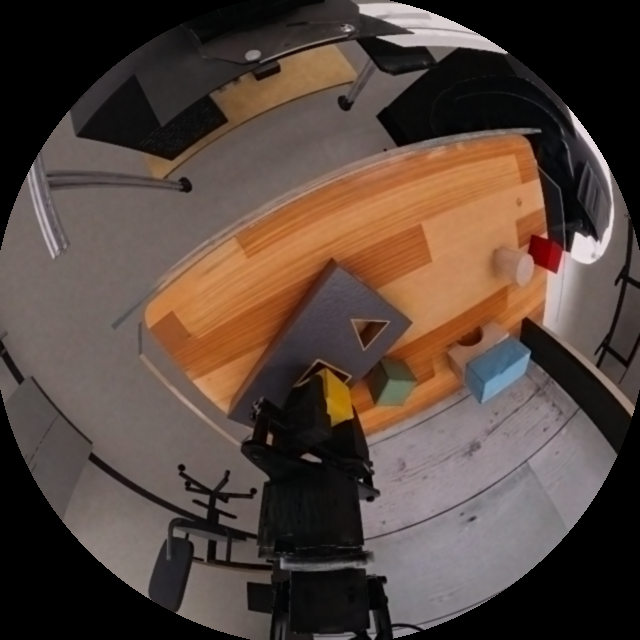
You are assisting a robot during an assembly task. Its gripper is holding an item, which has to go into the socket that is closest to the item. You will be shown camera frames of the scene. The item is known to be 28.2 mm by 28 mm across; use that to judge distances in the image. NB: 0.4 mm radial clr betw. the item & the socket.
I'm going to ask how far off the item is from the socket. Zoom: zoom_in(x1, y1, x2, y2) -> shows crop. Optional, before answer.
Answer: zoom_in(260, 330, 370, 440)
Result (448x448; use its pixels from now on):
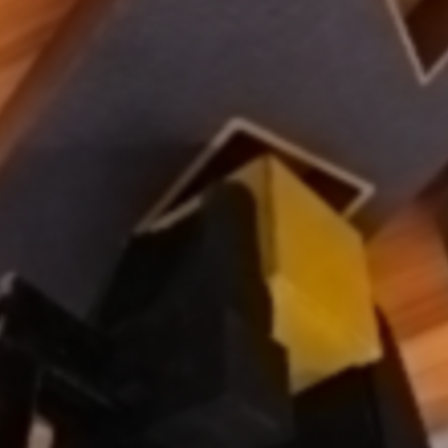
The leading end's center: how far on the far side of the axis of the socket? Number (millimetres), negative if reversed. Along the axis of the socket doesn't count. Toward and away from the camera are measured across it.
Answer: 3
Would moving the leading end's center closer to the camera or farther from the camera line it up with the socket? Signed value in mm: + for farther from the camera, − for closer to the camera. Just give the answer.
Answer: -3
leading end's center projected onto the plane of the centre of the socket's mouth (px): x=255, y=224
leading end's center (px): x=256, y=230
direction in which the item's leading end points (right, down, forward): [-0.03, -0.46, 0.89]
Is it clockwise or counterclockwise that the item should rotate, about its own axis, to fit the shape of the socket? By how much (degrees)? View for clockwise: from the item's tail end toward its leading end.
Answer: counterclockwise, 13.6°
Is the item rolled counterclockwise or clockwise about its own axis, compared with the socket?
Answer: clockwise
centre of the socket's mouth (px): x=254, y=212
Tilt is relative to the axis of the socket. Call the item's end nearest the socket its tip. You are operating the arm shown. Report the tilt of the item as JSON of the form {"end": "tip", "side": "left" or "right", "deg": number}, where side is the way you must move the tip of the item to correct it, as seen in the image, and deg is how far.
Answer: {"end": "tip", "side": "left", "deg": 4.6}
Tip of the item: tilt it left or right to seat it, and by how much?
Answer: Left by 4.6°
